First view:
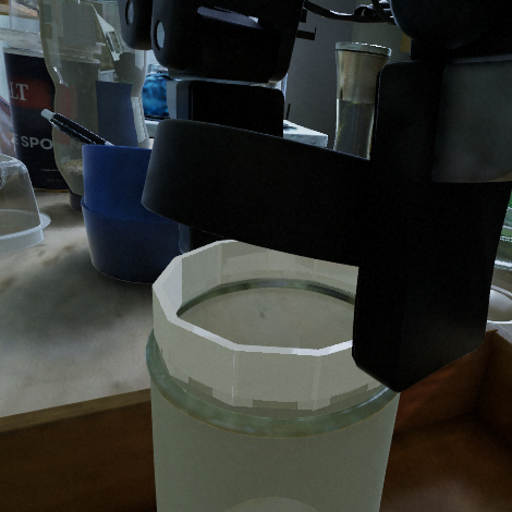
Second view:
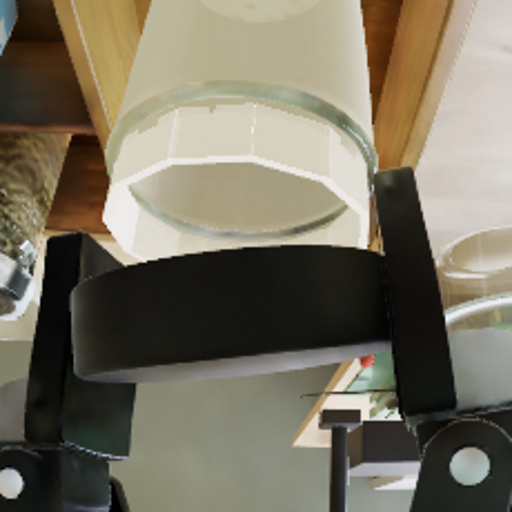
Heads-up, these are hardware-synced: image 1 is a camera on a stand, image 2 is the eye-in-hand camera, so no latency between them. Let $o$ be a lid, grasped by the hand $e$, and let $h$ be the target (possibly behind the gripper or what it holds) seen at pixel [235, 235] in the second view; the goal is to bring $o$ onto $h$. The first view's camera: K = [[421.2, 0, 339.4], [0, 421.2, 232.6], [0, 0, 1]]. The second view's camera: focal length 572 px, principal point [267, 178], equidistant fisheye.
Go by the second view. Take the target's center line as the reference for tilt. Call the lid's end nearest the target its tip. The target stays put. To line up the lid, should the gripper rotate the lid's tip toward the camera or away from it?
Rotate the tip 11° away from the camera.
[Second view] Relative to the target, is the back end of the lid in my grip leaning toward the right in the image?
Yes
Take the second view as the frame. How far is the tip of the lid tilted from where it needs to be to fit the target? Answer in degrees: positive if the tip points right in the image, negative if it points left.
-10°
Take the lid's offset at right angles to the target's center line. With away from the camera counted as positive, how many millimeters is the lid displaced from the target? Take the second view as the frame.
1 mm
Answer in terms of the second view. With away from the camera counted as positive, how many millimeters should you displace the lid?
-1 mm
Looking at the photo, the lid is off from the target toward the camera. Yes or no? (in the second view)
No
